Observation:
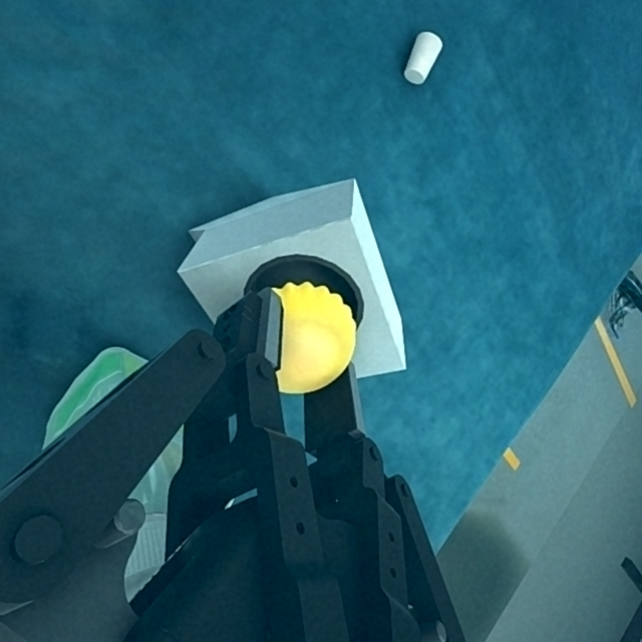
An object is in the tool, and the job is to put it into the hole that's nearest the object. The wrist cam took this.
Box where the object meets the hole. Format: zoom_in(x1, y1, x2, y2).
zoom_in(200, 210, 420, 430)
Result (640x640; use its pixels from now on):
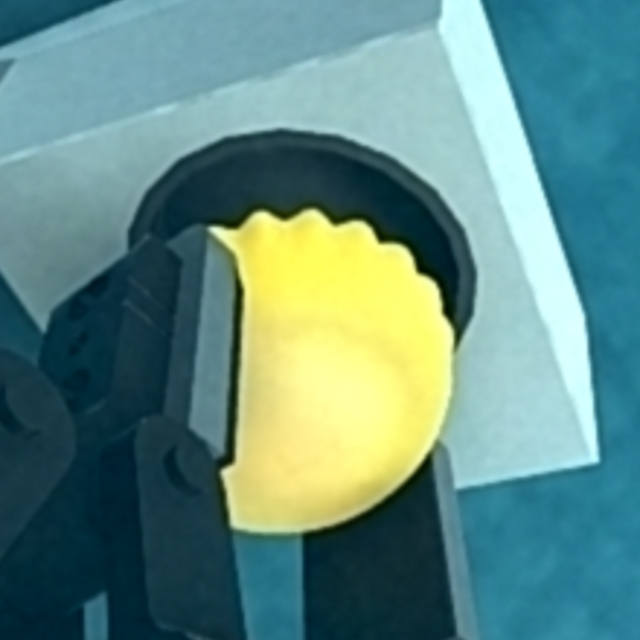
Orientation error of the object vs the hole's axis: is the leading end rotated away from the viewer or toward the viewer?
away
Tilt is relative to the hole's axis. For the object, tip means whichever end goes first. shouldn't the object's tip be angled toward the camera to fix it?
yes
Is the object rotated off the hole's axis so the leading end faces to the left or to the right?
left
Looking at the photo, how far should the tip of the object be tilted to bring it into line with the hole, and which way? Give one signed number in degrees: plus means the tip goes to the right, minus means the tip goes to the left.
15°
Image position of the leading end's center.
(279, 348)
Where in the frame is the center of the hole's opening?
(300, 283)
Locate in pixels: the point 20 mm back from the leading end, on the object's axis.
(301, 435)
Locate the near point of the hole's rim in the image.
(328, 149)
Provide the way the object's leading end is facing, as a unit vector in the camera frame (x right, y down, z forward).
[-0.19, -0.53, 0.83]
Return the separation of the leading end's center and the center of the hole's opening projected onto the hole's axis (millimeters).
15.0 mm
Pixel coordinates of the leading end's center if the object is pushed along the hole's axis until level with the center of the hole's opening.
(293, 283)
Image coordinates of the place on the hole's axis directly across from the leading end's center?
(286, 349)
